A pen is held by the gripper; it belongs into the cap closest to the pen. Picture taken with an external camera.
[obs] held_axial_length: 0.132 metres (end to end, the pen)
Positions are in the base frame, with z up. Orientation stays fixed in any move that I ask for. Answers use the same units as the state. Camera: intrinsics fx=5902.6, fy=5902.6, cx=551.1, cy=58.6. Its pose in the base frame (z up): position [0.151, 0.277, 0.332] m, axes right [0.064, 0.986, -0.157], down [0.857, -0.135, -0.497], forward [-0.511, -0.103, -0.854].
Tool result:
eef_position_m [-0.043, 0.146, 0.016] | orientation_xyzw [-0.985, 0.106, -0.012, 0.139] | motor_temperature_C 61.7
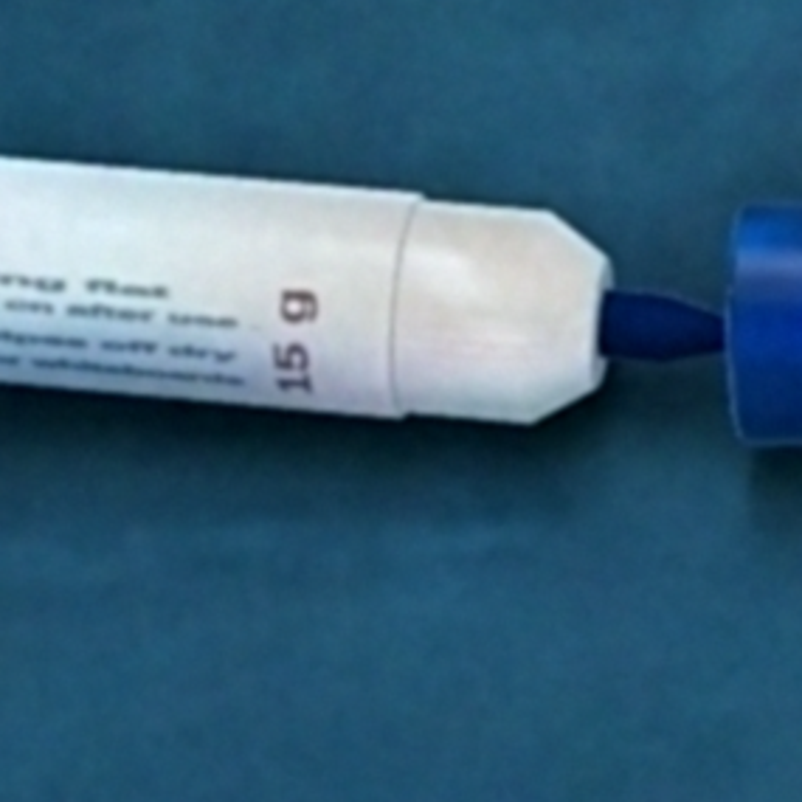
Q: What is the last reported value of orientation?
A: [-0.985, 0.106, -0.012, 0.139]
